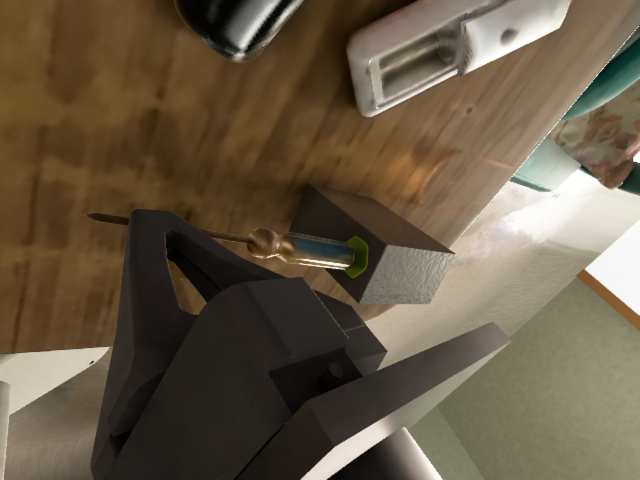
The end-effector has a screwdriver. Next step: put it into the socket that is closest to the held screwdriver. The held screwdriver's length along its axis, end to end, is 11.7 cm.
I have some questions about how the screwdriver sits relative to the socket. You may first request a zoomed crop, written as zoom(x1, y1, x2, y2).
zoom(210, 170, 370, 330)
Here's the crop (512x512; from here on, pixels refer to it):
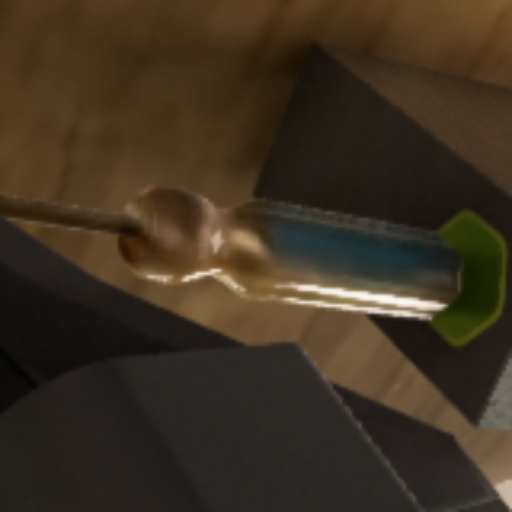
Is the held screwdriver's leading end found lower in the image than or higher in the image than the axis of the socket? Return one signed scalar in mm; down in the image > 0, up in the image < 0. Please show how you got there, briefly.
Leading end at (444, 277), socket at (461, 278)
Gap along the axis ≈ 2.2 mm
Pushed straight in, it lands at (454, 278)
Its miss has a component of 1.1 px down in the image
Scale that way ≈ 6.37 px/mm
Offset = 1.1 / 6.37 = 0.2 mm
Answer: 0.2
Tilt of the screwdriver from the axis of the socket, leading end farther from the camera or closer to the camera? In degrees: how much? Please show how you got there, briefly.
If it were straight, the screwdriver would be seen about 47° from end-on
It's seen about 46° from end-on
Its rear end leans 47 - 46 = 1° closer to the camera, so its leading end points farther from the camera
Answer: 1° farther
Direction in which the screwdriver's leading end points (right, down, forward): [0.75, 0.14, 0.64]
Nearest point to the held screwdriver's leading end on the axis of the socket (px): (451, 277)
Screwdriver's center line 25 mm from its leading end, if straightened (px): (316, 264)
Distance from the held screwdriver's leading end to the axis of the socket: 1.7 mm
